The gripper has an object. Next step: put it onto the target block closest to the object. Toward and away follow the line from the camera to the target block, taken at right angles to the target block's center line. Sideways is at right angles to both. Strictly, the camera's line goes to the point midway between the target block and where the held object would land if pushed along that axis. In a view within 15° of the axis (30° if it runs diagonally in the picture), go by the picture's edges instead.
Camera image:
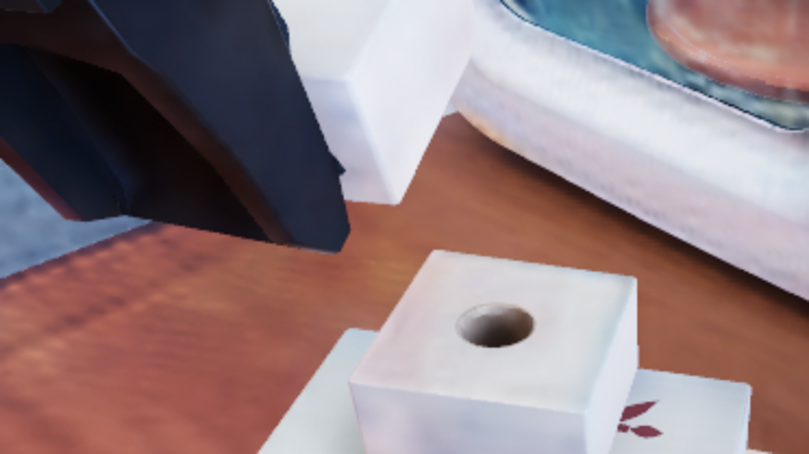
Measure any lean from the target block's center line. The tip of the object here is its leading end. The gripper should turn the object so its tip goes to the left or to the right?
So the tip goes to the left.

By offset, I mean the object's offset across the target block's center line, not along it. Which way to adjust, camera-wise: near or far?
Near.

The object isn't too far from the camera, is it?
Yes, it is.

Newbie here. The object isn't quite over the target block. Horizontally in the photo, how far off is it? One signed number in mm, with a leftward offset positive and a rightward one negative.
+16.9 mm

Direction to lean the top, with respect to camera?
Away from the camera.

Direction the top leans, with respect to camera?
Toward the camera.

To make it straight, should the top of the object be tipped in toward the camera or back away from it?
It should be tipped 10 degrees back away from the camera.
